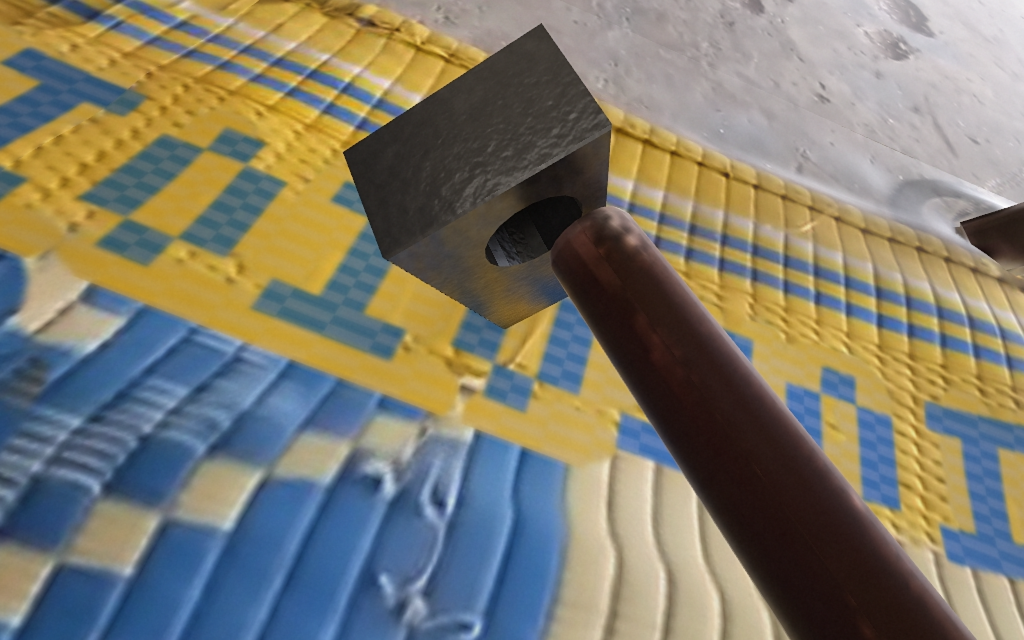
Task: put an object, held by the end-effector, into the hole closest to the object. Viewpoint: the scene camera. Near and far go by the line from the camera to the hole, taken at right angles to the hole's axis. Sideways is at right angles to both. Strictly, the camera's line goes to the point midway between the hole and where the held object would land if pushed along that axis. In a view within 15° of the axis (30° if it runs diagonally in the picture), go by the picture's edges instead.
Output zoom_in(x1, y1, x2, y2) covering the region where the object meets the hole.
zoom_in(390, 70, 920, 600)
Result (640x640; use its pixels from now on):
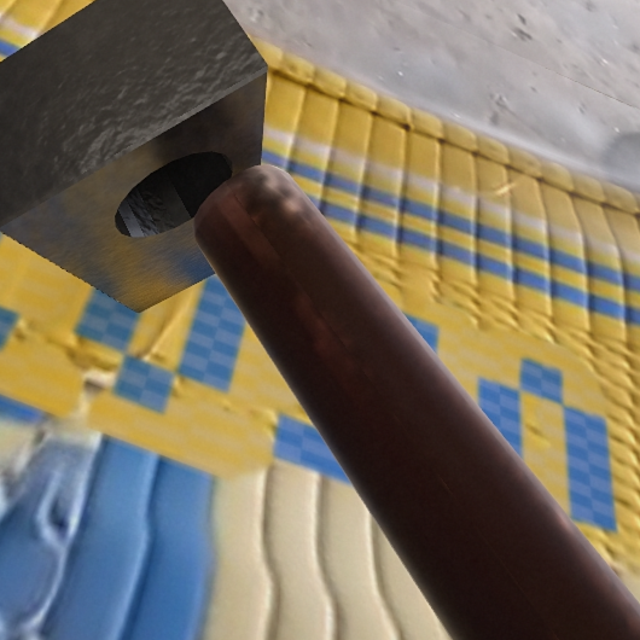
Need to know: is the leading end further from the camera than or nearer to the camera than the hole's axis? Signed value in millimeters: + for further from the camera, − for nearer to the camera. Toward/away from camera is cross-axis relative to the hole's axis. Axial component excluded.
5.6
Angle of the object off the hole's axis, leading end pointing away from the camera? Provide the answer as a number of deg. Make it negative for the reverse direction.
4
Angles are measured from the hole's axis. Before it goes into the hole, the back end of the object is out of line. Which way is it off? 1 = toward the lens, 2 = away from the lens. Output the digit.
1
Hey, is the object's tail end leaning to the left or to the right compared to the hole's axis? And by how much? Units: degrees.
right, 4 deg
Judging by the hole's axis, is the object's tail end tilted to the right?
yes
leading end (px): (235, 203)
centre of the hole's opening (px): (174, 199)
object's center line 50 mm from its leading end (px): (402, 434)
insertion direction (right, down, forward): [-0.42, -0.87, 0.27]
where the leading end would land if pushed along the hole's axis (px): (223, 182)
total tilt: 6 deg
